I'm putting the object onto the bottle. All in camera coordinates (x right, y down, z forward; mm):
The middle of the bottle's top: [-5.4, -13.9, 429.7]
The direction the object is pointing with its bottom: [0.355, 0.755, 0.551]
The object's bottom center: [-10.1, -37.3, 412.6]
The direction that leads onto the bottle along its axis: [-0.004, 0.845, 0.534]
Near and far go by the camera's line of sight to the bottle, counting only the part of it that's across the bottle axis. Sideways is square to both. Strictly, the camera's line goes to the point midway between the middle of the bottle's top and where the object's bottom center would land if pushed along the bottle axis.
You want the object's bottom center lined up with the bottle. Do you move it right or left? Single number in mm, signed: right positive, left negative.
4.9
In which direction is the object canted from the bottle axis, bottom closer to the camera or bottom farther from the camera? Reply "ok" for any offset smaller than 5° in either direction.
ok
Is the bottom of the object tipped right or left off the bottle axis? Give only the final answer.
right
